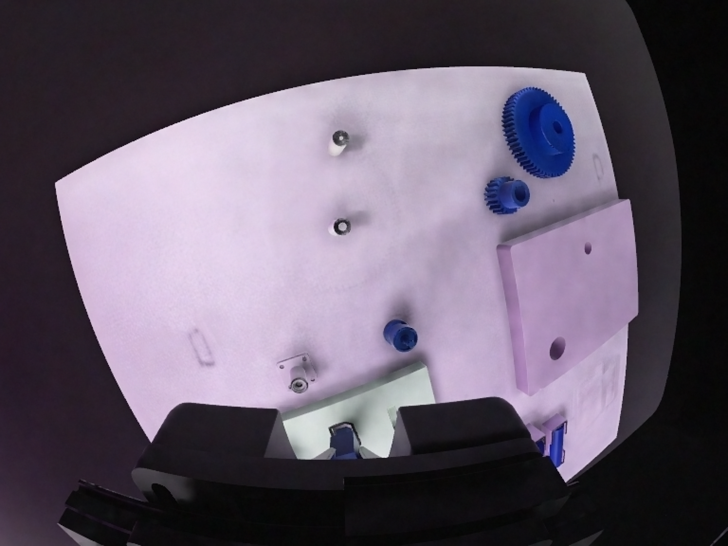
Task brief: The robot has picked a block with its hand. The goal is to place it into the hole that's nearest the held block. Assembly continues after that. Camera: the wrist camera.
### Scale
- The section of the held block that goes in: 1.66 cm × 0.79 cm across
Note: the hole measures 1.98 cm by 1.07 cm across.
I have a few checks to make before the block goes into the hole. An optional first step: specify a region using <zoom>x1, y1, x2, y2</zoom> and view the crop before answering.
<zoom>310, 390, 410, 490</zoom>
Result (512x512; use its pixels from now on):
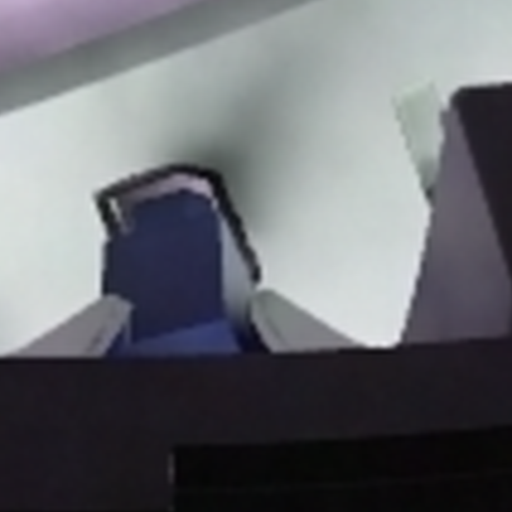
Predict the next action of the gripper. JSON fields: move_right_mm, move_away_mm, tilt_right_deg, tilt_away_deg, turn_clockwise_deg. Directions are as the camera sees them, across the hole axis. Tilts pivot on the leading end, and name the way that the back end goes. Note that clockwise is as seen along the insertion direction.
{"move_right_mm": -1.1, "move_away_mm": 3.0, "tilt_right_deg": 11, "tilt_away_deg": 2, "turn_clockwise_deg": 1}
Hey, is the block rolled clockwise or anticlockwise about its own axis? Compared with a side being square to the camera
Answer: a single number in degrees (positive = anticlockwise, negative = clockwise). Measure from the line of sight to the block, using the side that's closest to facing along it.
18
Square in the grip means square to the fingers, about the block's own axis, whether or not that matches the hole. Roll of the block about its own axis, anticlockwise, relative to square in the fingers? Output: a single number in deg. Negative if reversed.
17
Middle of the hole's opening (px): x=183, y=249
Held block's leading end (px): x=195, y=251
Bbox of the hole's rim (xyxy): [113, 174, 245, 325]
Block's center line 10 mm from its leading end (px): x=196, y=309
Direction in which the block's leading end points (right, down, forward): [-0.06, -0.13, 0.99]
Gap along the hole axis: 0.51 cm
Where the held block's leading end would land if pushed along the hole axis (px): x=185, y=225
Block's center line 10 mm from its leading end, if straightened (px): x=216, y=306
